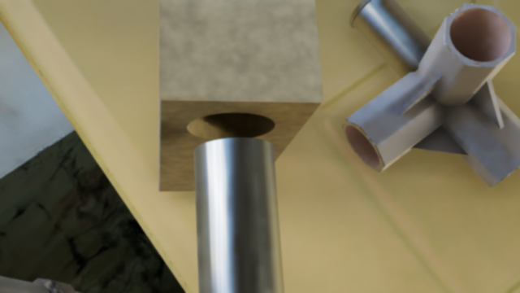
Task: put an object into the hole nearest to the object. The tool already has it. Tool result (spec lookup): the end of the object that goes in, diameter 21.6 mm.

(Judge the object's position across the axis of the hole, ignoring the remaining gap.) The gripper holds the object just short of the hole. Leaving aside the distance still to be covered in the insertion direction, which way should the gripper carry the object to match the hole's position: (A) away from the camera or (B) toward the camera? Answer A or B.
A
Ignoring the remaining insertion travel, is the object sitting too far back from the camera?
No.
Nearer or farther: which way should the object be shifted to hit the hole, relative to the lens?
Farther
